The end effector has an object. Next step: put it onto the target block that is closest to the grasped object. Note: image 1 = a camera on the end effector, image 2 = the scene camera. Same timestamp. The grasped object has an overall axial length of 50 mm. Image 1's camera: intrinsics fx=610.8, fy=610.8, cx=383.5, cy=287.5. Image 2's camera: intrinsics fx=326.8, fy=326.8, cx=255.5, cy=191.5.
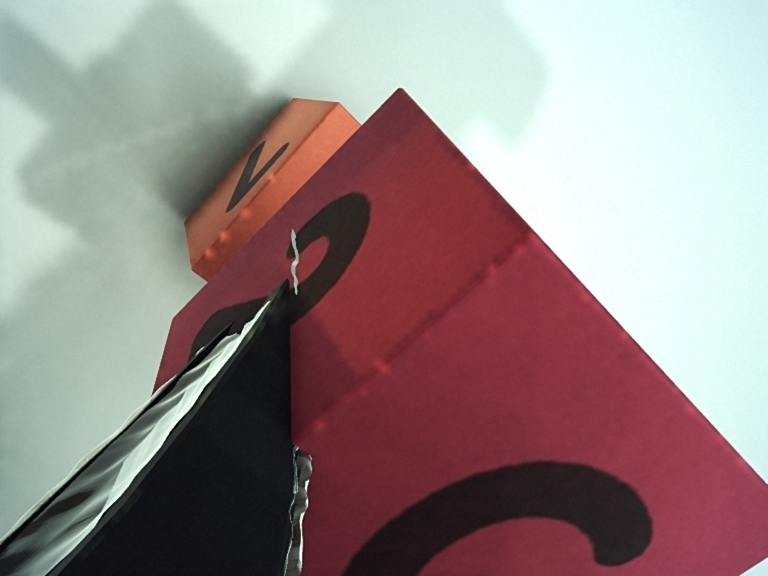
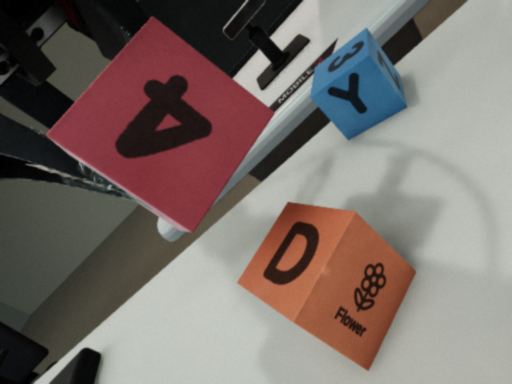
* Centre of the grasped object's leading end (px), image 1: (392, 305)
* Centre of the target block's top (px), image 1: (345, 255)
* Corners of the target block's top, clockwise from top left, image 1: (338, 99), (479, 243), (350, 389), (188, 270)
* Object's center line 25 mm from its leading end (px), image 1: (424, 402)
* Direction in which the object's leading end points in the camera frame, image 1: [-0.16, -0.48, 0.86]
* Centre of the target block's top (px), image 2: (289, 250)
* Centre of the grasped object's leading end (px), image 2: (222, 179)
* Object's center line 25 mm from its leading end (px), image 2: (169, 142)
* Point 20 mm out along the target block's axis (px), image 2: (259, 226)
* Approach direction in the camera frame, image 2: [0.70, 0.59, 0.41]
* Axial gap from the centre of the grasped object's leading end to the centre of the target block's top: 45.7 mm
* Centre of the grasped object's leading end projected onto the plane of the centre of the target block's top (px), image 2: (295, 239)
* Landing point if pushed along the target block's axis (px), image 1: (326, 241)
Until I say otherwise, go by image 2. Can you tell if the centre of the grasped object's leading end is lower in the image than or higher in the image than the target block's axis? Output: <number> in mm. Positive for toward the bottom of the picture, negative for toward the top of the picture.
-5.6
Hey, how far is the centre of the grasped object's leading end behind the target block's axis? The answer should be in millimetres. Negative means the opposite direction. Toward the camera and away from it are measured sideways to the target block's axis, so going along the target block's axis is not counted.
1.6
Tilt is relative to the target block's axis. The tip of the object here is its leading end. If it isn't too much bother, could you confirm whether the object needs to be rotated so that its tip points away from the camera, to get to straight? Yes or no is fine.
Yes
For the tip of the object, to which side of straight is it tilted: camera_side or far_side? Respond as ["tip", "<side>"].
["tip", "camera_side"]
